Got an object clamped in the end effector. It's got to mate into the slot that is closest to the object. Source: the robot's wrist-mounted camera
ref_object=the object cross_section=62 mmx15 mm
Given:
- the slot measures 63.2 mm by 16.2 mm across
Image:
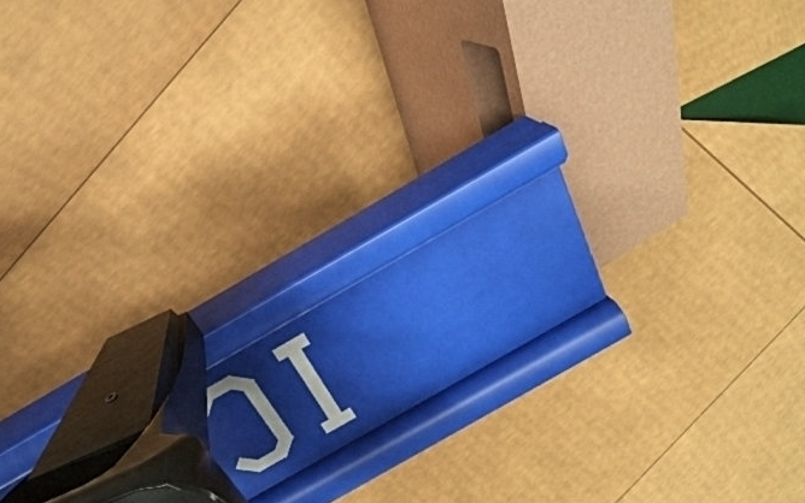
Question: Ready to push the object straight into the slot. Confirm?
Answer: No. Swing the object's rear end 11 deg nearer to the camera, pivoting on its leading end. Twist it 6 deg clockwise, as seen from its rear end. Move the object 27.4 mm toward the top of the picture and 21.0 mm further from the camera. Then push it straight in.
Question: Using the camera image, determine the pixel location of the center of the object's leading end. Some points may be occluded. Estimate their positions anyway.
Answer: [581, 228]
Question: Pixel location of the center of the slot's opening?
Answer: [502, 150]
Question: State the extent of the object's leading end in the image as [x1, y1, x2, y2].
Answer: [525, 112, 633, 336]
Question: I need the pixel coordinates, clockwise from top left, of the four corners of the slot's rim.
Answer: [459, 38], [498, 48], [541, 252], [506, 232]
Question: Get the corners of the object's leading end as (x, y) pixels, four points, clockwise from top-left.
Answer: [525, 112], [559, 127], [633, 336], [599, 308]
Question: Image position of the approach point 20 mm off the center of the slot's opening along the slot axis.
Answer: [442, 185]
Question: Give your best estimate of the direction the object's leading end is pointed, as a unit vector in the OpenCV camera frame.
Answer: [0.86, -0.50, -0.05]
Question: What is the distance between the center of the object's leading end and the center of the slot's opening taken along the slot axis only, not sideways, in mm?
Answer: 4.1 mm
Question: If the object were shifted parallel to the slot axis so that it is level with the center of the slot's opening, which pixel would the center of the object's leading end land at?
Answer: [595, 220]
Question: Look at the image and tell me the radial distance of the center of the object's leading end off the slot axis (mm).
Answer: 34.6 mm
